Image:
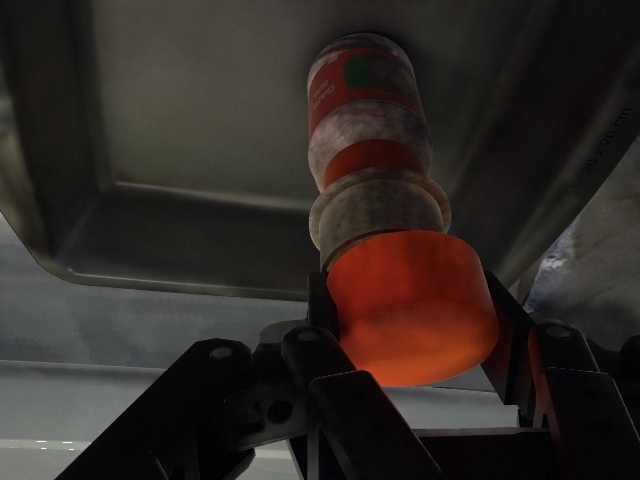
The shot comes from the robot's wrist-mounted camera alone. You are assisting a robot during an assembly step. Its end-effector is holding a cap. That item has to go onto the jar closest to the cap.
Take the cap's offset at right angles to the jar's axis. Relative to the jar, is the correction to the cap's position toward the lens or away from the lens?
Away from the lens
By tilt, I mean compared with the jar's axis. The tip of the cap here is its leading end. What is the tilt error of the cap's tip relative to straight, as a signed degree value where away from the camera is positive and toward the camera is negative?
-6°
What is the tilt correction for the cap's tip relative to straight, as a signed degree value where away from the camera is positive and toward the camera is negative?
+6°
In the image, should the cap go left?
Yes
